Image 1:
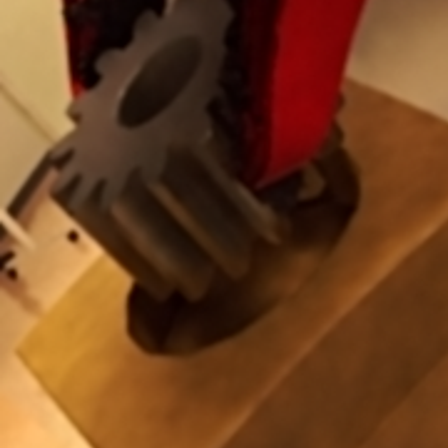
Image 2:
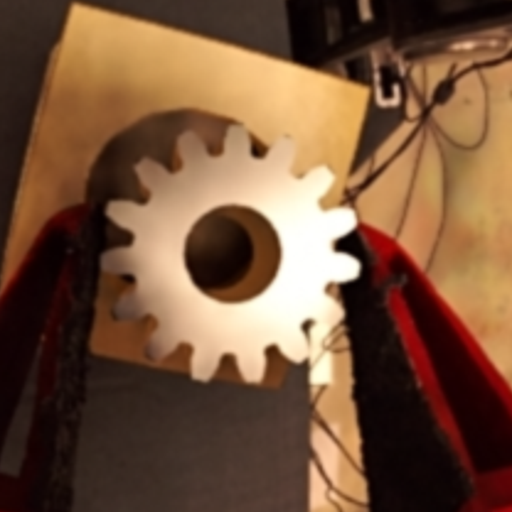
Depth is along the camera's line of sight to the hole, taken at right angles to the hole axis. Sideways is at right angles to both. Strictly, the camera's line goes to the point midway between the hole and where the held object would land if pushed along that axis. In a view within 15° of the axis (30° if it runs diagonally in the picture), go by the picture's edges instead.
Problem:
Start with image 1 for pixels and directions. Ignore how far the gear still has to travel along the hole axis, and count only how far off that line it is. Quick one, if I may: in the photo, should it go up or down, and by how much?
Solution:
Down, 3 mm
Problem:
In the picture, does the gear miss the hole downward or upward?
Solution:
It misses upward in the picture.
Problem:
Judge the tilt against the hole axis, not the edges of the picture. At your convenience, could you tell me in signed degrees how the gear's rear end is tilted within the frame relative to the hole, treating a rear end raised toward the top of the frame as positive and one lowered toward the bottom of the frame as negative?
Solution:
-10°
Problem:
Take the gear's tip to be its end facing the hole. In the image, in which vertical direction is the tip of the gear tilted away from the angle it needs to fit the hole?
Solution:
Up
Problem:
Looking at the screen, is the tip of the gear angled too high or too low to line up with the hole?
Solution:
Too high
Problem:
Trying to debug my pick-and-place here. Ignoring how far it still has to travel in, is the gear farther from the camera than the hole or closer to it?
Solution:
Farther
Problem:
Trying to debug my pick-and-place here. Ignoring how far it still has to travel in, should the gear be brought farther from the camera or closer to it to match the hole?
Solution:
Closer
